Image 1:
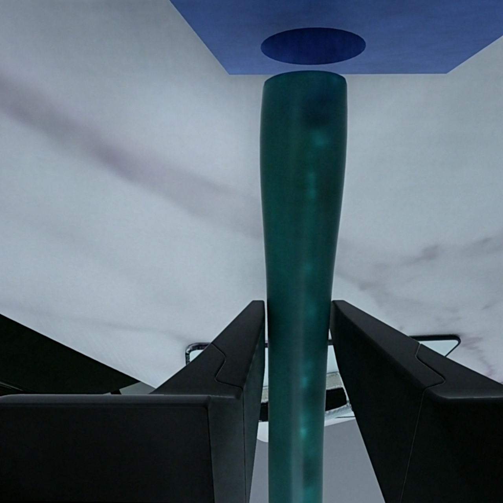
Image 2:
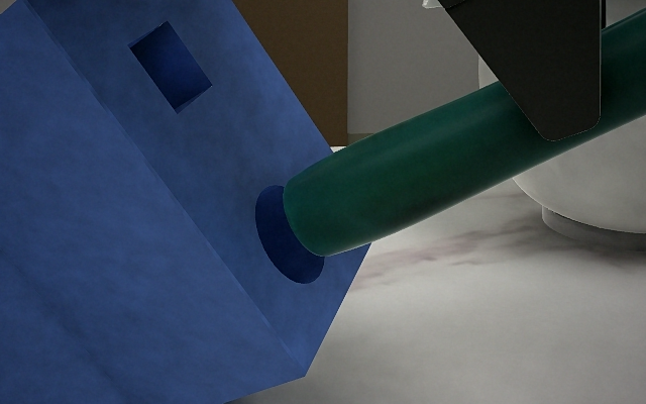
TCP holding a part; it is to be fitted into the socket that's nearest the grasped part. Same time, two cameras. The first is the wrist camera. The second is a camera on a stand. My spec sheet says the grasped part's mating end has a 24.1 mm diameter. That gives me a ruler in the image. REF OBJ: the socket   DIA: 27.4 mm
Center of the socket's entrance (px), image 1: [312, 49]
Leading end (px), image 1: [304, 79]
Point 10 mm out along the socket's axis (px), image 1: [309, 90]
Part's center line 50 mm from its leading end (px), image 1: [300, 260]
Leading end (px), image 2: [307, 217]
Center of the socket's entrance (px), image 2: [291, 233]
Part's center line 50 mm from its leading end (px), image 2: [483, 133]
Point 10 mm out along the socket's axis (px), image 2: [321, 219]
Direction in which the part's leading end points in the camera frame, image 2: [-0.79, 0.39, 0.47]
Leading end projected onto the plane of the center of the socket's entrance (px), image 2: [284, 229]
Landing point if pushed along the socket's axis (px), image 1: [306, 45]
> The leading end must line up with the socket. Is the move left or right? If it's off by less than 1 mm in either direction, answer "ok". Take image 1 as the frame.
Right
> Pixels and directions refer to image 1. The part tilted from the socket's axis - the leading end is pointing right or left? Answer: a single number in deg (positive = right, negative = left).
-3.1
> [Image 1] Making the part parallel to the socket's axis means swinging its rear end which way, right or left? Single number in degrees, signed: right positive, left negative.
-3.1
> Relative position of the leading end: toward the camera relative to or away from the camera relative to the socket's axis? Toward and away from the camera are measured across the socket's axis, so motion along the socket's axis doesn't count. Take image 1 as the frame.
Toward
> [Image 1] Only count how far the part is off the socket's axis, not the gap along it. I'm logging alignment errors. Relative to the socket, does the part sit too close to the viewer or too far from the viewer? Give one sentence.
It sits too close to the viewer.
